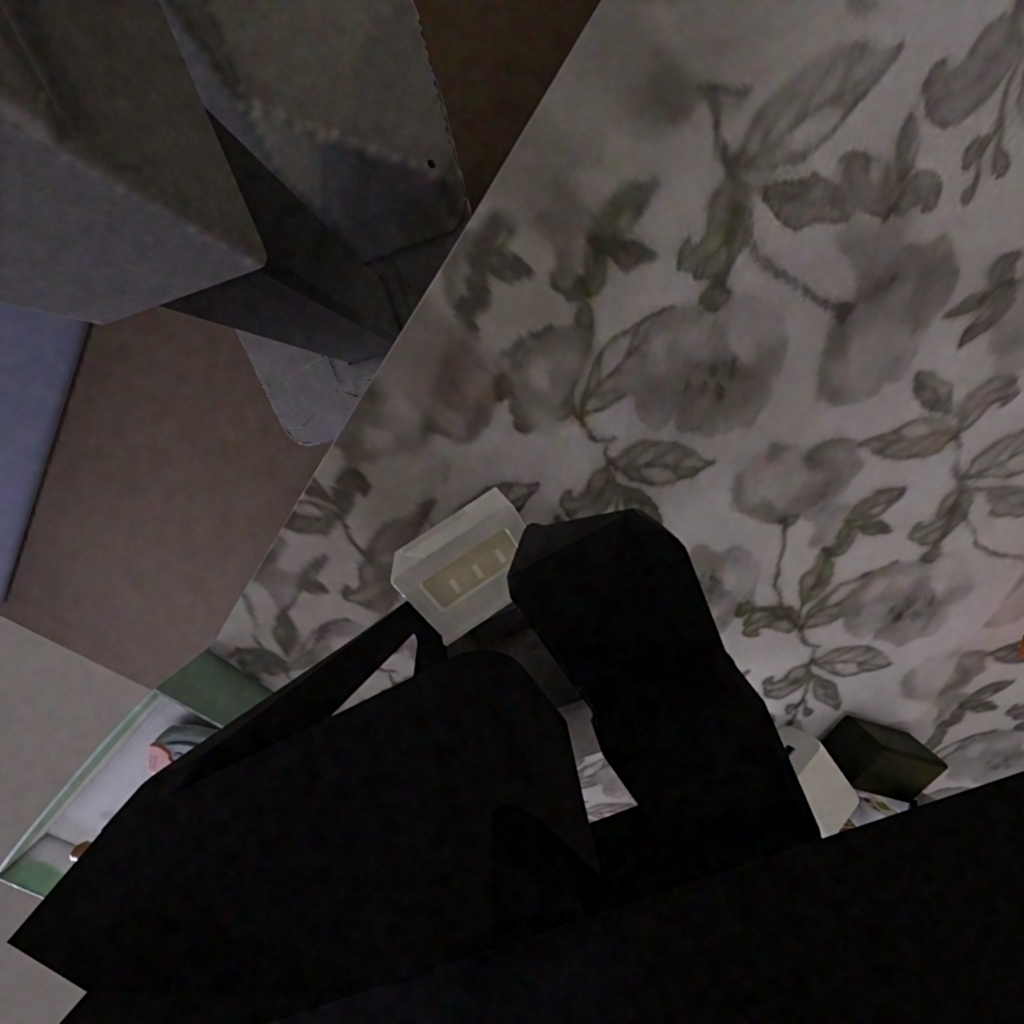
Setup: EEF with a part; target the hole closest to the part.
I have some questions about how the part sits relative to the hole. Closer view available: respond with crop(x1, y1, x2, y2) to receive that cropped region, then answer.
crop(330, 440, 680, 790)
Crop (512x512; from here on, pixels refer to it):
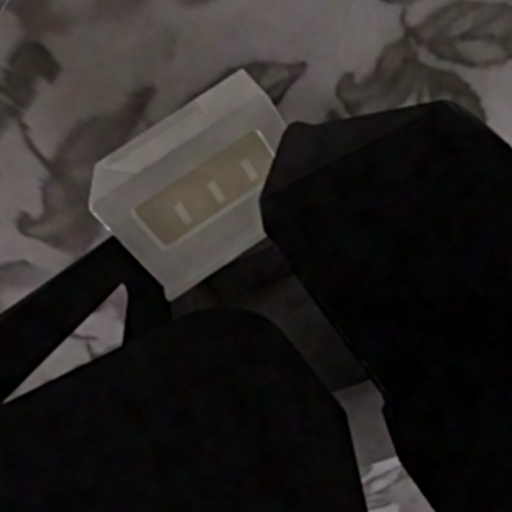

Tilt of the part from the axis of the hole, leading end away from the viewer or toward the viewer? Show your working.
If it were straight, the part would be seen about 63° from end-on
It's seen about 55° from end-on
Its rear end leans 63 - 55 = 8° toward the viewer, so its leading end points away from the viewer
Answer: Away

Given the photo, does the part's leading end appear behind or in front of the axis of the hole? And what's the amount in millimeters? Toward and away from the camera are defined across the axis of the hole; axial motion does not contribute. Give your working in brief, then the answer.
Leading end at (239, 222), hole at (272, 277)
Gap along the axis ≈ 16.3 mm
Pushed straight in, it lands at (265, 266)
Its miss has a component of 12.9 px away from the viewer
Scale that way ≈ 2.08 px/mm
Offset = 12.9 / 2.08 = 6.2 mm
Answer: Behind, 6.2 mm

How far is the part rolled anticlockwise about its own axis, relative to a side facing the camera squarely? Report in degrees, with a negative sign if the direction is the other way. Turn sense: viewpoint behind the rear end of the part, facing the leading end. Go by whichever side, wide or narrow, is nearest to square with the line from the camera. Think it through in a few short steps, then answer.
Across its leading end, its midline runs from (166, 271) to (311, 173)
Square to the camera, that would run from (168, 280) to (305, 168)
So it's rolled about 9° clockwise
Answer: -9

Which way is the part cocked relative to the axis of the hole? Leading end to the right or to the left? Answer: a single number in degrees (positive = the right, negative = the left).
+6

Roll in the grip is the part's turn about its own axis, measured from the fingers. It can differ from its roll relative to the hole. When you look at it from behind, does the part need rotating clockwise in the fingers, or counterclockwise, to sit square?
clockwise

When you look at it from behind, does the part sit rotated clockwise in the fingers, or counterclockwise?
counterclockwise

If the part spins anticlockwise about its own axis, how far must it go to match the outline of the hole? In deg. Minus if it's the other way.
-14

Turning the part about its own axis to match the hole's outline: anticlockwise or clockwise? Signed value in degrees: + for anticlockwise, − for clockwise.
-14

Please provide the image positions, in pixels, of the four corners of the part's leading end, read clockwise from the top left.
(163, 245), (297, 155), (328, 195), (169, 303)

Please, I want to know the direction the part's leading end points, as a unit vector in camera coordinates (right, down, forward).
[0.48, 0.77, 0.42]

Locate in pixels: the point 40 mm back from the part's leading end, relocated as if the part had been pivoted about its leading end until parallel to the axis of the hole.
(168, 98)
